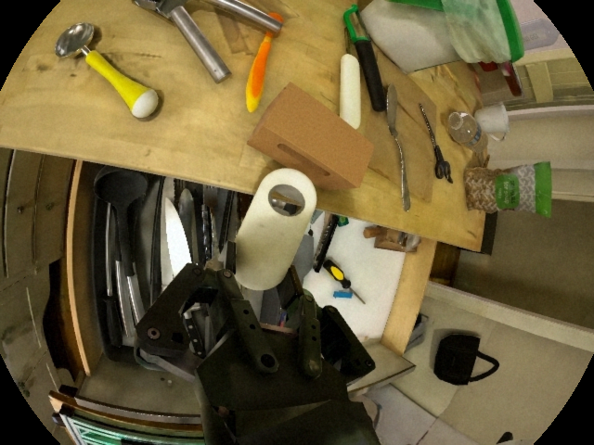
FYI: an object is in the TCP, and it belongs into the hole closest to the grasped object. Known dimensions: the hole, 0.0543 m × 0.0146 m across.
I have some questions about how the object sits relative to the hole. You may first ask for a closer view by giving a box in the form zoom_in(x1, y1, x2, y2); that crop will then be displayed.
zoom_in(170, 80, 410, 320)
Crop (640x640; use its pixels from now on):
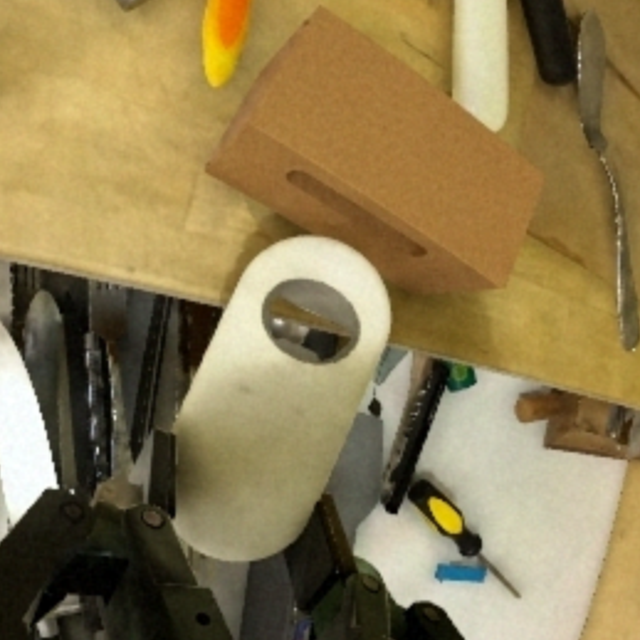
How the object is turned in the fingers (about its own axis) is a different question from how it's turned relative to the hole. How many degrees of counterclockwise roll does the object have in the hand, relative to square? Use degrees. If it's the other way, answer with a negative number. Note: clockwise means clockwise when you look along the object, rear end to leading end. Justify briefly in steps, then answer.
Across its leading end, its midline runs from (320,232) to (368,256)
Square in the fingers, that would run from (322,231) to (366,257)
So it's rolled about 13° counterclockwise
Answer: 13
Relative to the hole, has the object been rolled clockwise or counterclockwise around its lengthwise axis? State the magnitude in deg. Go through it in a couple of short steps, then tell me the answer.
Across its leading end, its midline runs from (320,232) to (368,256)
Matched to the hole, that would run from (322,231) to (366,257)
So it's rolled about 14° counterclockwise
Answer: counterclockwise, 14 degrees
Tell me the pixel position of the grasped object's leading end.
(344,244)
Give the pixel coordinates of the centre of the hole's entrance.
(358,215)
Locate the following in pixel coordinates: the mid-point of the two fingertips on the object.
(232,479)
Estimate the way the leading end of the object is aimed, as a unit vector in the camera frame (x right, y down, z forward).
[0.40, -0.91, 0.11]
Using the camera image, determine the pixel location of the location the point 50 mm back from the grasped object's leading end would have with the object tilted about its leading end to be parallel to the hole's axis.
(278,389)
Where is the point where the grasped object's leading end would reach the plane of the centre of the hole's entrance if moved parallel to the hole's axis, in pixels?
(359,212)
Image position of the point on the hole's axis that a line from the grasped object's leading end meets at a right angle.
(343,246)
